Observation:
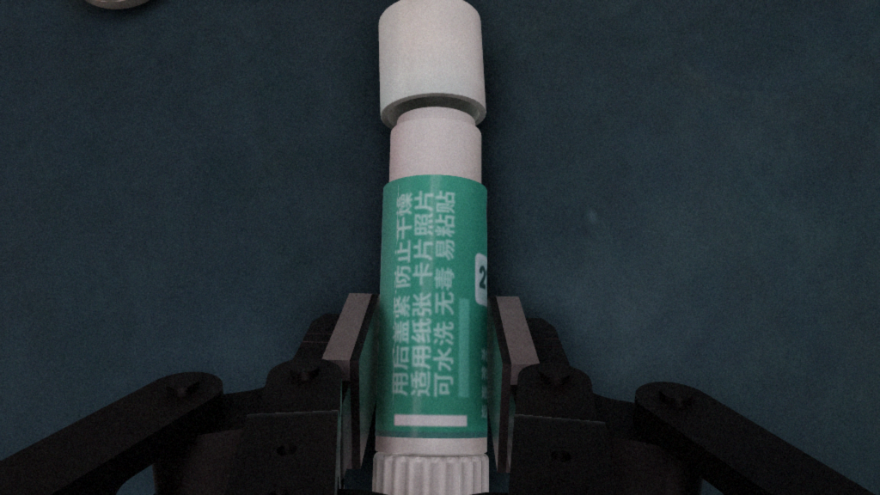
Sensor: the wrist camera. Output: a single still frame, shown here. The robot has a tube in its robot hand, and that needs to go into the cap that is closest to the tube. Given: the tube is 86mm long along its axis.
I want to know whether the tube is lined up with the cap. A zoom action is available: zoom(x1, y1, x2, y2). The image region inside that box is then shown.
zoom(160, 0, 640, 480)
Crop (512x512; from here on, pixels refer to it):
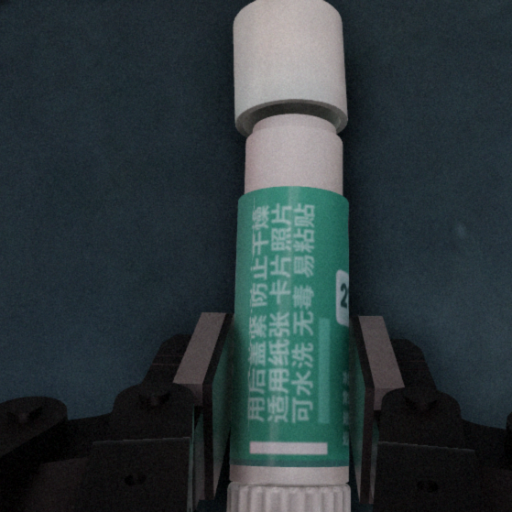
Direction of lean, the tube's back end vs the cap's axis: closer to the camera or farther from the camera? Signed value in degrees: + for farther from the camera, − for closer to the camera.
0
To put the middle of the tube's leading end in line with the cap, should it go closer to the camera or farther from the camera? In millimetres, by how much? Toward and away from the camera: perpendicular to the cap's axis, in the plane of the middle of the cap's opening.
0.0 mm
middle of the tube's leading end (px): (294, 130)
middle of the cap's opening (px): (291, 124)
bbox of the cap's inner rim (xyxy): [243, 102, 339, 143]
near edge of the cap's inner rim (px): (290, 102)
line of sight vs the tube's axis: 67°
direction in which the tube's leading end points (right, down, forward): [0.01, -0.97, 0.22]
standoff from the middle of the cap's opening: 1.6 mm
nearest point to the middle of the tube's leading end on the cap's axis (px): (291, 131)
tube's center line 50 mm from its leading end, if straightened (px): (303, 356)
